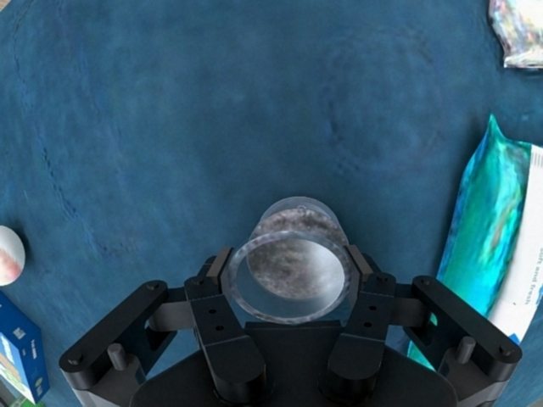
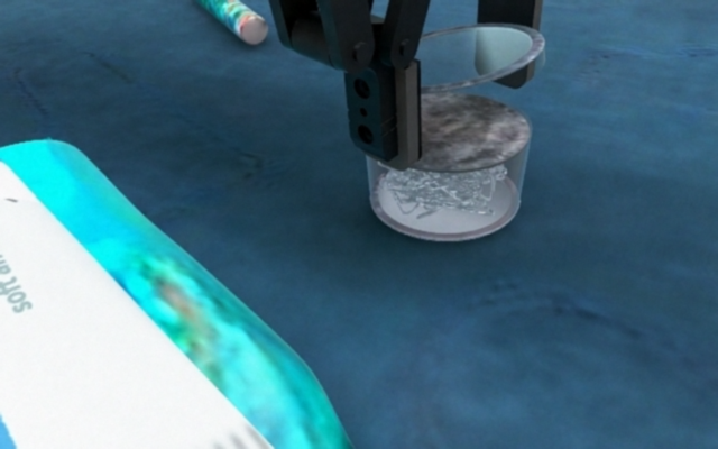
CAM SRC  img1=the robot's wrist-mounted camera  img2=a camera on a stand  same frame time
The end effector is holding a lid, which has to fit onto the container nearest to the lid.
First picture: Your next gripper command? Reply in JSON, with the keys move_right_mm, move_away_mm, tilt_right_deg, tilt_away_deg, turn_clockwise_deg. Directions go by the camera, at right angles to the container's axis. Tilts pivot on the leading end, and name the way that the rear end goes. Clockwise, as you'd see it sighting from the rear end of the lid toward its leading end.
{"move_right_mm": 3.8, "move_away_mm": -1.2, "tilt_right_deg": -4, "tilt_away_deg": -10, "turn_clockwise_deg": 0}
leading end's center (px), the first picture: (289, 276)
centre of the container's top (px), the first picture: (298, 257)
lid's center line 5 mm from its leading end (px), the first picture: (289, 282)
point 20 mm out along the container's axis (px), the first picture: (297, 275)
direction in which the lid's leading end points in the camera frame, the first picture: [0.04, -0.44, 0.90]
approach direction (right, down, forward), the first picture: [0.11, -0.27, 0.96]
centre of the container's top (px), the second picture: (446, 127)
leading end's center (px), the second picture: (453, 71)
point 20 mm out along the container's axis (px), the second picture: (448, 74)
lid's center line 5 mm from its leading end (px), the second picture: (451, 57)
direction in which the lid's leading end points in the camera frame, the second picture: [0.22, 0.84, 0.50]
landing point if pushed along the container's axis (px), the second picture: (451, 123)
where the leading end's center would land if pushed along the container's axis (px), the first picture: (291, 258)
